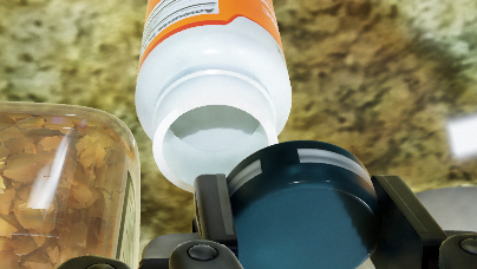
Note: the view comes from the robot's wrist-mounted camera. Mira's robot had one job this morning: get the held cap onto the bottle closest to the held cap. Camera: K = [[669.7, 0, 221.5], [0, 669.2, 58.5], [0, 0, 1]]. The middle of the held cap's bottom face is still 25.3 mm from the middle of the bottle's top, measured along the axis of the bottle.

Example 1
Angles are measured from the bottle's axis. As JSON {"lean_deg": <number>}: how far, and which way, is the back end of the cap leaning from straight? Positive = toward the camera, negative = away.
{"lean_deg": -4}
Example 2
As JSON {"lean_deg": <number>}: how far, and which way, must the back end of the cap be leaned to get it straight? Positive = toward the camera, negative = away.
{"lean_deg": 4}
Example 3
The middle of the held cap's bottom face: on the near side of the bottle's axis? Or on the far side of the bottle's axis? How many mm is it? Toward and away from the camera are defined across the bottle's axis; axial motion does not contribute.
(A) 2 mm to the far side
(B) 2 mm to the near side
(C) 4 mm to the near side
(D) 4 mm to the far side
B
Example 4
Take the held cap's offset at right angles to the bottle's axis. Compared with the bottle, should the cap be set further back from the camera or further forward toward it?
Further back
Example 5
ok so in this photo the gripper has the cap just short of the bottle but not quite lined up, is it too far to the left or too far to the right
too far to the right
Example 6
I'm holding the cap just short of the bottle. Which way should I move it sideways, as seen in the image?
Left.
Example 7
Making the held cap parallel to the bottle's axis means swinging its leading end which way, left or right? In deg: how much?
1° right
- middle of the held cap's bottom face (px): [295, 196]
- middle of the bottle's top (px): [215, 148]
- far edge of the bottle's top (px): [222, 196]
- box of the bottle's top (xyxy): [153, 96, 278, 196]
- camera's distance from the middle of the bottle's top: 19.5 cm
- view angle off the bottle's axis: 38°
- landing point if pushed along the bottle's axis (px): [284, 136]
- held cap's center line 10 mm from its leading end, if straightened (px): [300, 225]
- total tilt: 4°
